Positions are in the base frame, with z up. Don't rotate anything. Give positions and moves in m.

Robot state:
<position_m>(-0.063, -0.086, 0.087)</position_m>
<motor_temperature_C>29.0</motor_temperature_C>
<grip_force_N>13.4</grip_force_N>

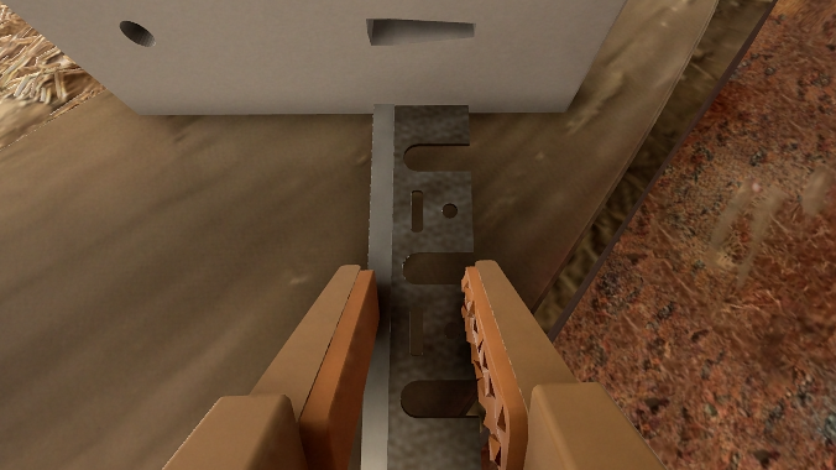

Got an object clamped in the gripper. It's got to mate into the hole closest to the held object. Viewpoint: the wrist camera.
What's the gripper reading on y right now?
-0.086 m
